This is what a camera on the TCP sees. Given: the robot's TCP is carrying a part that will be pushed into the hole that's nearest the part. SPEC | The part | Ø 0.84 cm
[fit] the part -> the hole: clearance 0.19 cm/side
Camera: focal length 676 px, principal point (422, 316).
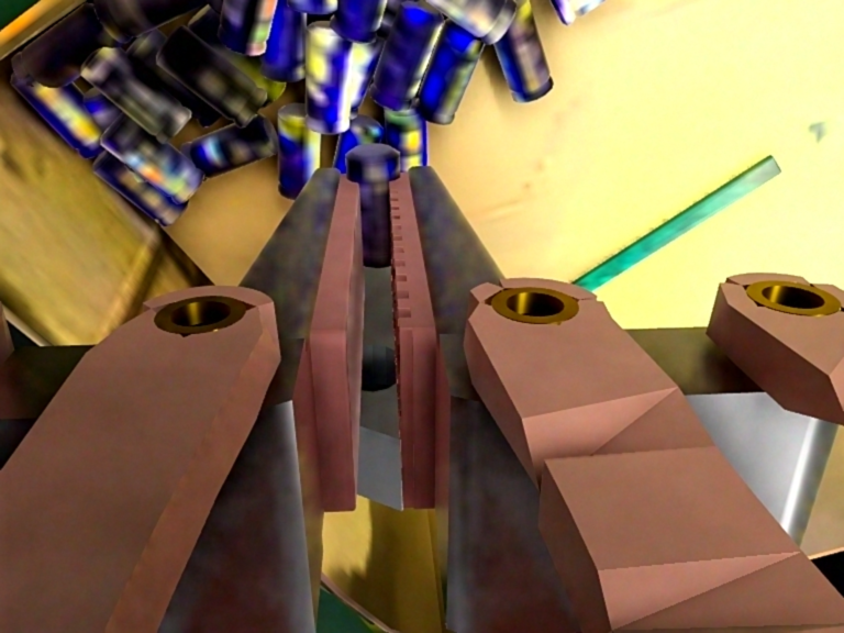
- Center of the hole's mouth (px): (372, 367)
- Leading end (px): (378, 259)
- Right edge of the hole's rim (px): (404, 365)
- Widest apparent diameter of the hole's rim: 64 px
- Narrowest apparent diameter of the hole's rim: 46 px
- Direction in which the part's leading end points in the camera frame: [0.01, 0.85, 0.53]
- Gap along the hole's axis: 24.0 mm
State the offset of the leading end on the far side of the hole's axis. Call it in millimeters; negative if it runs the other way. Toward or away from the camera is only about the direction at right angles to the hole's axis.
1.6
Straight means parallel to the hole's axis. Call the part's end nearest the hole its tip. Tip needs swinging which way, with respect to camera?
Away from the camera.
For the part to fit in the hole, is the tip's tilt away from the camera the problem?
No
